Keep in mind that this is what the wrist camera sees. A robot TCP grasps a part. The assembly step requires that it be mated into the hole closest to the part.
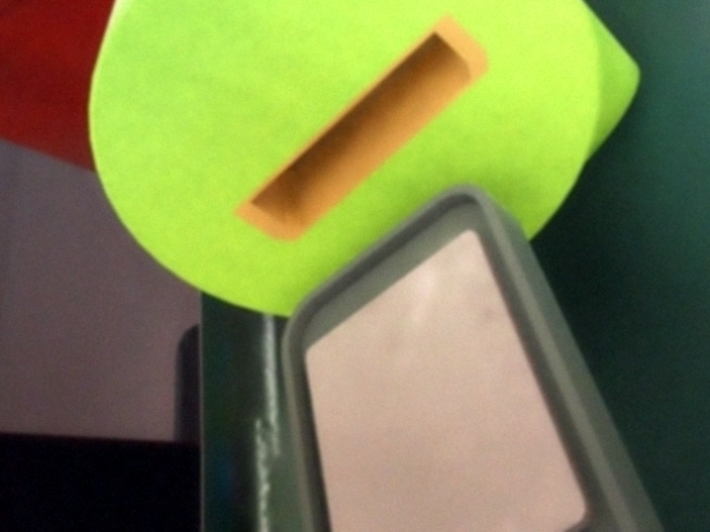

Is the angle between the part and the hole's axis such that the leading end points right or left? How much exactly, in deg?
Left, 2°

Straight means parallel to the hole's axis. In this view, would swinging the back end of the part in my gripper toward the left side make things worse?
No

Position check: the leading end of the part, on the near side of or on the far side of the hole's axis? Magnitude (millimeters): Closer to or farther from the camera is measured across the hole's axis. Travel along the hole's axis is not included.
Far side, 15 mm

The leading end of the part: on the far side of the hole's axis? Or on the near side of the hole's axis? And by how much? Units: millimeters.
Far side, 15 mm

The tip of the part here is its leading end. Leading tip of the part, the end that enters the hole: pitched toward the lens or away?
Toward the lens

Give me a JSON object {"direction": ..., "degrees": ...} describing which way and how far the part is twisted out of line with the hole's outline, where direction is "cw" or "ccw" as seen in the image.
{"direction": "cw", "degrees": 2}

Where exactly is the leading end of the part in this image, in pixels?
(390, 256)

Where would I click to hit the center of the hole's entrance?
(361, 138)

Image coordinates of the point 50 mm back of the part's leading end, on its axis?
(463, 513)

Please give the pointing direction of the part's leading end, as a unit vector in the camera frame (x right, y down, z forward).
[-0.24, -0.63, 0.74]

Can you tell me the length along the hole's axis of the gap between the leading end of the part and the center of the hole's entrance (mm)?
19 mm

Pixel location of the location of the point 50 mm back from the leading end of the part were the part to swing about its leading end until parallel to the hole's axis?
(449, 496)

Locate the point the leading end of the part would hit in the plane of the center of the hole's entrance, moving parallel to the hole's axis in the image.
(376, 197)
